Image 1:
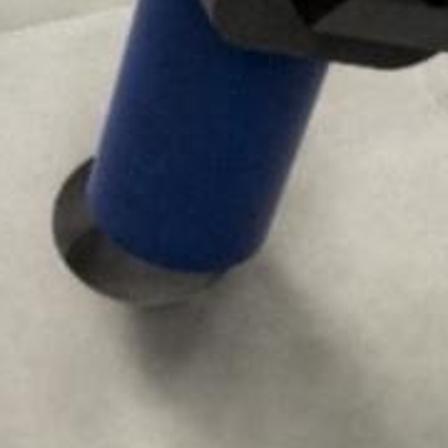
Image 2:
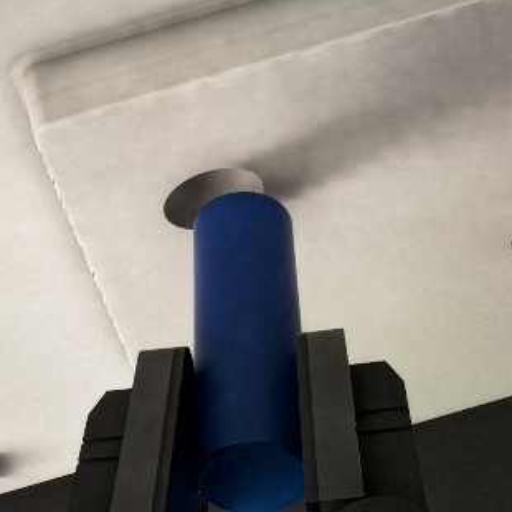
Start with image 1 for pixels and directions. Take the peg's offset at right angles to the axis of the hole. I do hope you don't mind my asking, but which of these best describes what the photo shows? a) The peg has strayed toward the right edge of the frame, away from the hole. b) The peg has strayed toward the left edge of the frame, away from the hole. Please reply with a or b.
a
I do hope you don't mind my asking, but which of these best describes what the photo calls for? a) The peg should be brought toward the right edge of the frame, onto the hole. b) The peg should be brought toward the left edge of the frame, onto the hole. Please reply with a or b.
b
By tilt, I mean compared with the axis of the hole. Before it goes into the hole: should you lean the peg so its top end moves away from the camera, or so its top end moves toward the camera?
toward
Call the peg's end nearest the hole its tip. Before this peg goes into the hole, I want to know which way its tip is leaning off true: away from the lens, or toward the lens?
Toward the lens
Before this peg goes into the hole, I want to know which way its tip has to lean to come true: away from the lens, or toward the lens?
Away from the lens
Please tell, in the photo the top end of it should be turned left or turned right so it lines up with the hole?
left
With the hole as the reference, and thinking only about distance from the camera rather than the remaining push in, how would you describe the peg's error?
Closer to the camera than the target
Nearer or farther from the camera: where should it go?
farther
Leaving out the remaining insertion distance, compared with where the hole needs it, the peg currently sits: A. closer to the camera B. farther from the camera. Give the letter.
A
